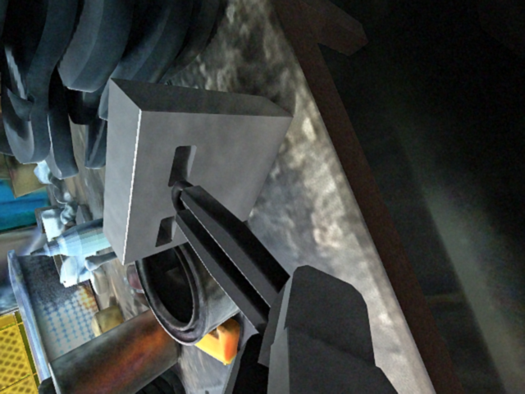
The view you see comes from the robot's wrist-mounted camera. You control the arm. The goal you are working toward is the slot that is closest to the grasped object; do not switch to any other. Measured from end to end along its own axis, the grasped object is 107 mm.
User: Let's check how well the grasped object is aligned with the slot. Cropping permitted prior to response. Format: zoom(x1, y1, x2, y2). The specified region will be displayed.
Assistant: zoom(60, 130, 310, 380)
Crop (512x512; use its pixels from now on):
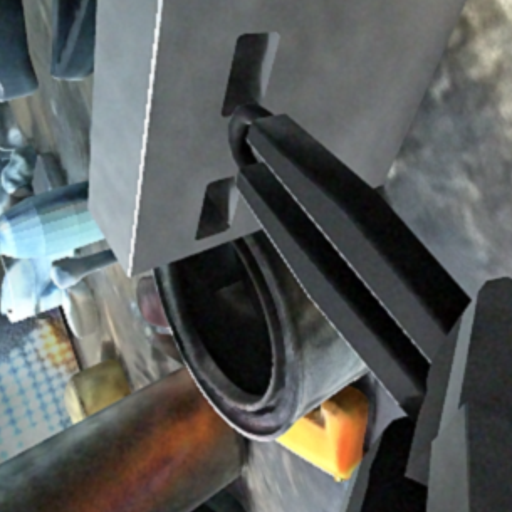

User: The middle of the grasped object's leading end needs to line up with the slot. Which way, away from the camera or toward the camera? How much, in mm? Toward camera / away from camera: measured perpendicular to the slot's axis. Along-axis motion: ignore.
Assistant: 8 mm away

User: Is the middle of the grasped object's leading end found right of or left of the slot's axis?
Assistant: left

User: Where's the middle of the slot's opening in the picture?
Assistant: (250, 75)

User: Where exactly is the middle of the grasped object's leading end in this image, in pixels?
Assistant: (233, 118)

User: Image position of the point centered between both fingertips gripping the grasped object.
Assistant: (471, 391)

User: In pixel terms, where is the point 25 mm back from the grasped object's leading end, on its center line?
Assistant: (308, 205)

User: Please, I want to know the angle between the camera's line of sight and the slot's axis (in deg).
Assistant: 47

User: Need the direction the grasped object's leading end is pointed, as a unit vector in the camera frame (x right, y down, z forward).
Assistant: [-0.66, -0.61, 0.44]

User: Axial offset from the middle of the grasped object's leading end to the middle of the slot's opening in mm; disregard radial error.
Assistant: 13 mm

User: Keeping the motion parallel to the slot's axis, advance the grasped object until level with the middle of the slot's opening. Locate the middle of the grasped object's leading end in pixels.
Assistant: (200, 79)

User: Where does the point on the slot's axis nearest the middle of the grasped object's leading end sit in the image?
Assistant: (283, 110)

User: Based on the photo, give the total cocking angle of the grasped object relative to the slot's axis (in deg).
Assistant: 0
